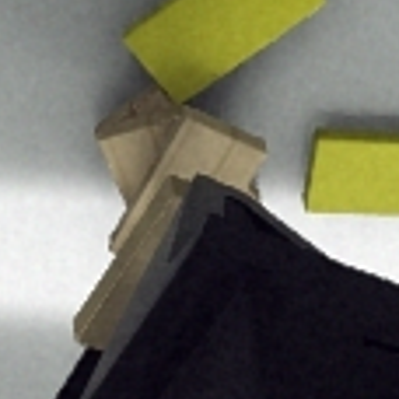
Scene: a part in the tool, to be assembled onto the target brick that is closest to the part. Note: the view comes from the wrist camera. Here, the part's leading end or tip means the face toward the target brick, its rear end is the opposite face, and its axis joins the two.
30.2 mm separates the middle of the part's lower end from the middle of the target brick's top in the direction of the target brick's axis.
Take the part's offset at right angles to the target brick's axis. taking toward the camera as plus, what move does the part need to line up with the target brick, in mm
-5 mm
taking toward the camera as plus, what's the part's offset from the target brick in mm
+5 mm
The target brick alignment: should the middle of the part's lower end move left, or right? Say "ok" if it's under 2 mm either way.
Right
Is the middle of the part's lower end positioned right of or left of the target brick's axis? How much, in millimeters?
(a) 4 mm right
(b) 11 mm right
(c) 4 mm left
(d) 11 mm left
c
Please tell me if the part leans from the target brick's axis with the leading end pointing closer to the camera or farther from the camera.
Closer
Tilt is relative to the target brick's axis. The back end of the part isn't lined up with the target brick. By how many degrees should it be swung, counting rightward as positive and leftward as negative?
-10°
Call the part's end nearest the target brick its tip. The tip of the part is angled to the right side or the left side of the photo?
It is angled to the left side.
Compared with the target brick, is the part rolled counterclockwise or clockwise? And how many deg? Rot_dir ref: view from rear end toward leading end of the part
Clockwise, 2°
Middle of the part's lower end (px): (164, 265)
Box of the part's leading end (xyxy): [71, 171, 262, 343]
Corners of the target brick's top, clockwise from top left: (185, 116), (270, 153), (185, 285), (105, 252)
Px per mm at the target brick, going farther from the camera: 3.7
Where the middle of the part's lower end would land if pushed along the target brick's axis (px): (166, 186)
